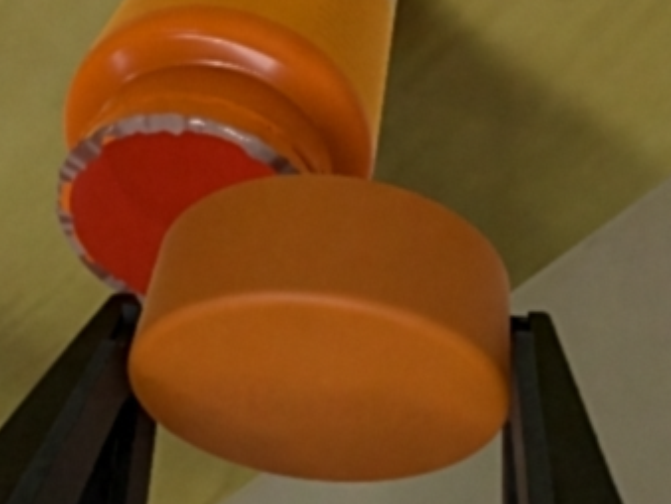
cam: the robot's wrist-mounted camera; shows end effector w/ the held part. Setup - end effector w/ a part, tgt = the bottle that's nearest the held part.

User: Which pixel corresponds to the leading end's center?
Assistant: (335, 289)

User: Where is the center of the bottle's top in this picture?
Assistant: (189, 228)

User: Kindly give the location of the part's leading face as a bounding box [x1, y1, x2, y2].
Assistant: [160, 172, 509, 376]

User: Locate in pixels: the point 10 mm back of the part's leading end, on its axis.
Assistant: (326, 349)

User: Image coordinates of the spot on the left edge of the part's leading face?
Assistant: (160, 252)

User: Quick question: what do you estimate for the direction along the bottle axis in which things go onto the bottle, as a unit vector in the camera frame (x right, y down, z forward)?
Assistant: [0.05, -0.60, 0.80]

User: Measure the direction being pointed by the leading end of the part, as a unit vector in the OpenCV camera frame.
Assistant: [0.06, -0.73, 0.68]

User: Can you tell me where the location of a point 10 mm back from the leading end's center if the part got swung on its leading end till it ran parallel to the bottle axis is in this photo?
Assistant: (326, 341)

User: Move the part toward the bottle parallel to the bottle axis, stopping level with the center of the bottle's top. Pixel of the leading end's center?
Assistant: (340, 253)

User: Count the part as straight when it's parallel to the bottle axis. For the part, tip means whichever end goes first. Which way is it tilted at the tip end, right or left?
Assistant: left

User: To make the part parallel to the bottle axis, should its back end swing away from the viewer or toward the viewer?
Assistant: Toward
